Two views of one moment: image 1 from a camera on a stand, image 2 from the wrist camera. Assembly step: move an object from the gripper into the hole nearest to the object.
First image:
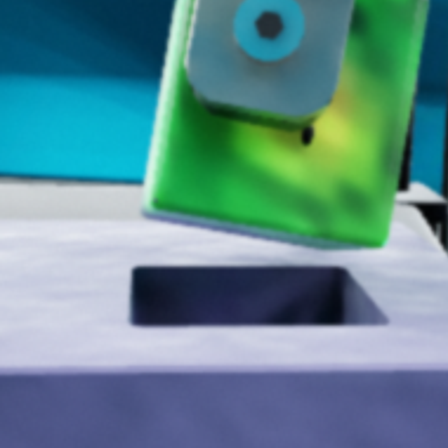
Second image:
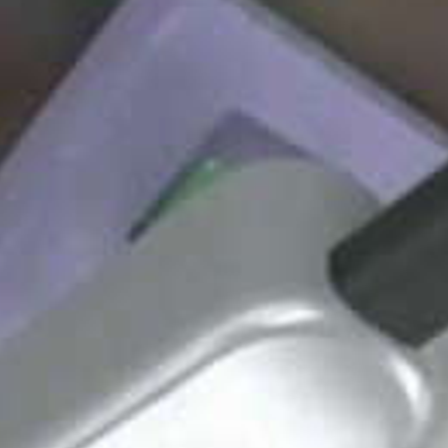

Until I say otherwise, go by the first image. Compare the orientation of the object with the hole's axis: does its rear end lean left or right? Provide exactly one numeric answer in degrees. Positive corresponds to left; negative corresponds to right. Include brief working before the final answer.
Leading end at (252, 233)
10 mm back along its center line: (263, 165)
If it were straight, that would be at (253, 164)
The difference has a component of 9.9 px right
At about 6.97 px/mm, that's 9.9 / 6.97 = 1.4 mm
Its rear end leans asin(1.4 / 10) = 8° that way, so its leading end points left
Final answer: -8
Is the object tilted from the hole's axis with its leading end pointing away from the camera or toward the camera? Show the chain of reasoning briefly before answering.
If it were straight, the object would be seen about 79° from end-on
It's seen about 93° from end-on
Its rear end leans 93 - 79 = 14° away from the camera, so its leading end points toward the camera
Final answer: toward
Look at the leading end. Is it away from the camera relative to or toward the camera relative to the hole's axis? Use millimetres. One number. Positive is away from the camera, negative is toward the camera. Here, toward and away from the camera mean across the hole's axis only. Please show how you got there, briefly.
The first image: leading end at (252, 233), hole at (249, 292)
The second image: leading end at (229, 256), hole at (244, 212)
Let g be the gap along the axis, d the offset away from the first image's camera, and s the offset to the right in the first image
s ≈ 0.1 mm
In the first image it looks 8.6 mm out along the axis: 0.97 g + 0.25 d = 8.6
In the second image it looks -6.3 mm across the axis (right is positive): -0.93 d - 0.36 s = -6.3
Solving: g = 7.1 mm, d = 6.7 mm
Final answer: 6.7
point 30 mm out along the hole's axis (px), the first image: (255, 73)
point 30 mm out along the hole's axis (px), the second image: (293, 303)
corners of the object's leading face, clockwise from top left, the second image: (210, 154), (352, 243), (246, 344), (109, 266)
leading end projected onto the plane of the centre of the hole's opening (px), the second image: (219, 236)
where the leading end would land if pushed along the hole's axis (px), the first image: (250, 281)
